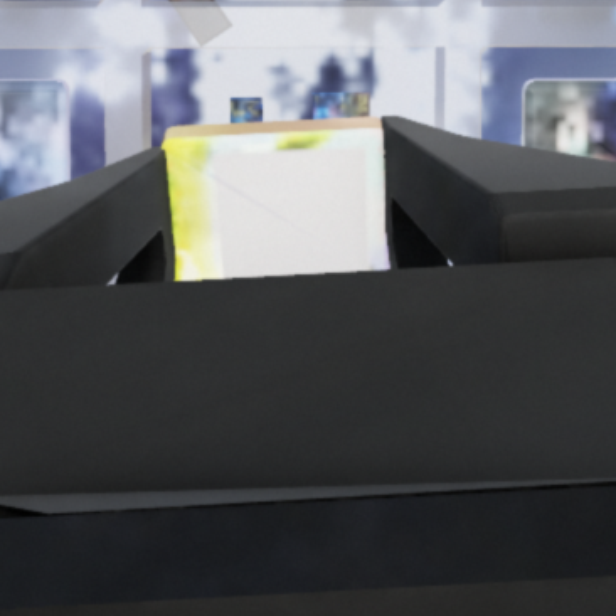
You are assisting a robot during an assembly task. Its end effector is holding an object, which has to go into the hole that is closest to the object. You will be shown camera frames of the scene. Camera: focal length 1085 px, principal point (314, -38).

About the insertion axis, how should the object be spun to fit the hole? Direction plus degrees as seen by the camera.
CW 3°

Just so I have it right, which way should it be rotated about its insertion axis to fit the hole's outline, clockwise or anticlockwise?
Clockwise

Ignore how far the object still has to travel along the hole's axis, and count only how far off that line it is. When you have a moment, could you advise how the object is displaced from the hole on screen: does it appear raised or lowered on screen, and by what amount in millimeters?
Lowered, 4 mm

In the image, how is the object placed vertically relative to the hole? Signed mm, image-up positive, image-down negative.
-4 mm

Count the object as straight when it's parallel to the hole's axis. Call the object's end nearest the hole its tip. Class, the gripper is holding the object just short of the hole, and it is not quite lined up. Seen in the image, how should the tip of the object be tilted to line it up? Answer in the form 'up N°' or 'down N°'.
down 16°

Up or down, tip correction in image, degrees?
Down 16°

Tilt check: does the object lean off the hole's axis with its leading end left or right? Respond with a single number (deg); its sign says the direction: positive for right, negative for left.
0

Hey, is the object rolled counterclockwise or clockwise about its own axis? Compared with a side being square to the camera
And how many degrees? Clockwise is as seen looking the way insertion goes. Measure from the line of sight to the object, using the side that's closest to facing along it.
Counterclockwise, 3 degrees

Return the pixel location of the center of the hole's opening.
(294, 164)

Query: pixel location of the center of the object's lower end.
(278, 197)

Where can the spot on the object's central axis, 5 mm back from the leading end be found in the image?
(278, 215)

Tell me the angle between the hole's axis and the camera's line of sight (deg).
13 degrees

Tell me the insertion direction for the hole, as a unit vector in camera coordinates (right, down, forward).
[-0.03, -0.05, 1.00]

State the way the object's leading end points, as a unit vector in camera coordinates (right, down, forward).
[-0.03, -0.32, 0.95]

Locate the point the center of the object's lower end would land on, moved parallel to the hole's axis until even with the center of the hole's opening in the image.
(278, 190)

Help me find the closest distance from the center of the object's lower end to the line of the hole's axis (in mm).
5 mm
